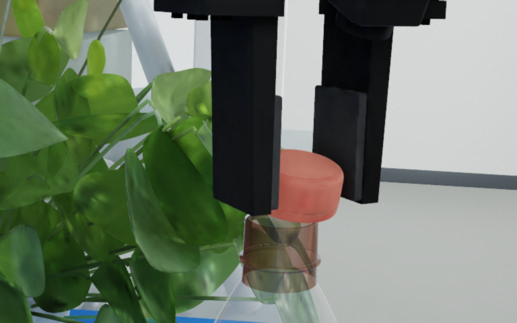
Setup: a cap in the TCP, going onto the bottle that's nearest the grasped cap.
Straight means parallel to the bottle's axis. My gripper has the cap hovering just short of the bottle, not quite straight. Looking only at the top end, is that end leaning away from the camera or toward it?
Toward the camera.

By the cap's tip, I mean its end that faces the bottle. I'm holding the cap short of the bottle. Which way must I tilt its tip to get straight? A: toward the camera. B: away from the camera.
A

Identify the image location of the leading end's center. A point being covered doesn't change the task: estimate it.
(293, 204)

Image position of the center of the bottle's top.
(281, 218)

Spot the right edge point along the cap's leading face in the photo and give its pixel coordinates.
(337, 210)

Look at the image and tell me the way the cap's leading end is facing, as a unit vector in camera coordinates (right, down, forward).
[-0.13, 0.92, 0.37]

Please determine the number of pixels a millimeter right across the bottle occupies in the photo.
2.9

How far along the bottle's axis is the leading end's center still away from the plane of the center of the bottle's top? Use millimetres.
6 mm

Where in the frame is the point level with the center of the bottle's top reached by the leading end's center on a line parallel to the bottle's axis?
(292, 221)

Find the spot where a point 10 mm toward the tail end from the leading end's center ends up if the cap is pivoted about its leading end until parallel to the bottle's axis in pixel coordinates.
(295, 175)

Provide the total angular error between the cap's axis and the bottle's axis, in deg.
11°
